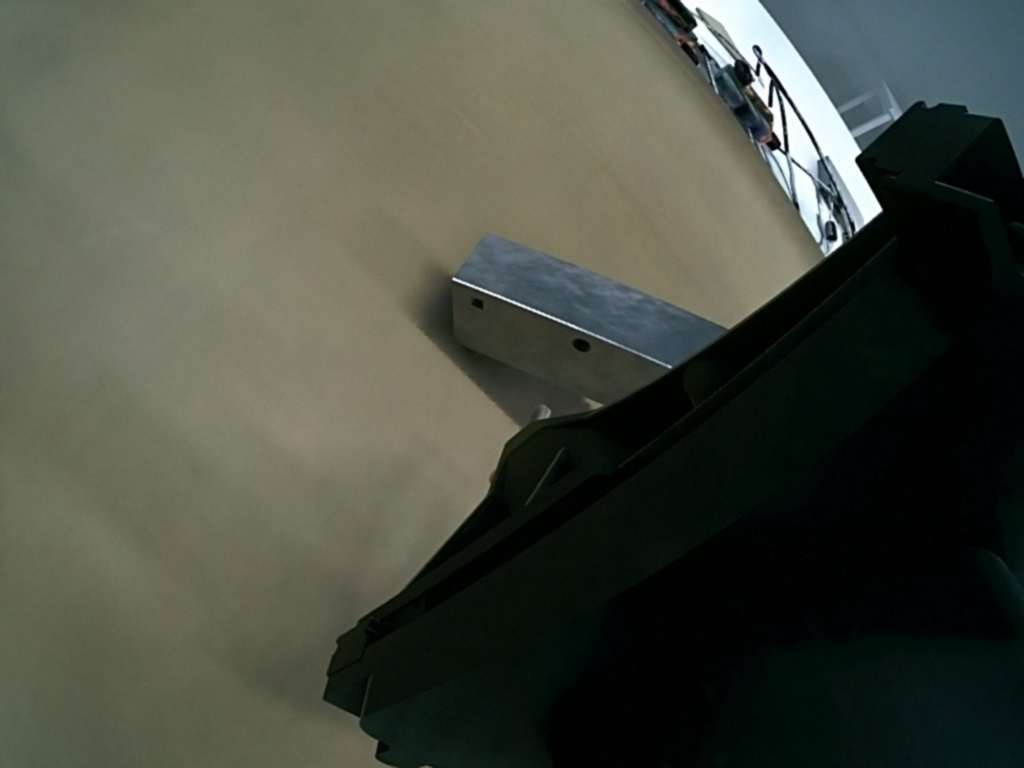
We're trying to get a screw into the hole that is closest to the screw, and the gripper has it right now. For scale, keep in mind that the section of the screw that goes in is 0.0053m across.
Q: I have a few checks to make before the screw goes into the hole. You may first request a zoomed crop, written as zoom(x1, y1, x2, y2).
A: zoom(470, 290, 650, 470)
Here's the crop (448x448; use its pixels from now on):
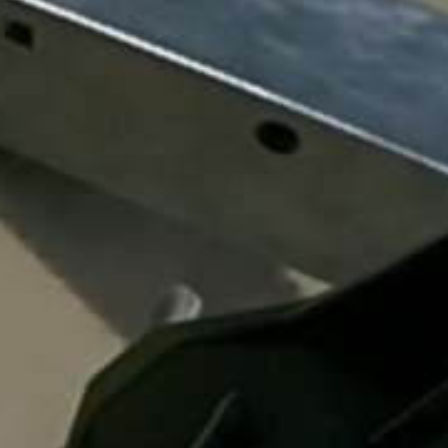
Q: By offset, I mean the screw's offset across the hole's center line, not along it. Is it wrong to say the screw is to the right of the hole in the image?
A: Yes
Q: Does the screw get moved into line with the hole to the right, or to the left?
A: right
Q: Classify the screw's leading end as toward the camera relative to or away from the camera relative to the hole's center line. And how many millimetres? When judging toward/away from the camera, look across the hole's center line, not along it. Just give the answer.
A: Toward, 5.9 mm
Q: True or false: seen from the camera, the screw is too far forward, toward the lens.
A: True
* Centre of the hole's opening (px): (277, 137)
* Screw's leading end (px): (184, 295)
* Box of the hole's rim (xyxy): [254, 120, 301, 154]
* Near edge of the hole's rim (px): (284, 124)
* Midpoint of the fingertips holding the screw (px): (149, 372)
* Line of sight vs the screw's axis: 61°
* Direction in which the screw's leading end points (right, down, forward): [0.43, -0.75, 0.50]
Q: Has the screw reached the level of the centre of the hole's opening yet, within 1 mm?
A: No
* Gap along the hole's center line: 31.8 mm
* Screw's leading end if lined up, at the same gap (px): (190, 323)
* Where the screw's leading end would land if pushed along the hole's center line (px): (274, 107)
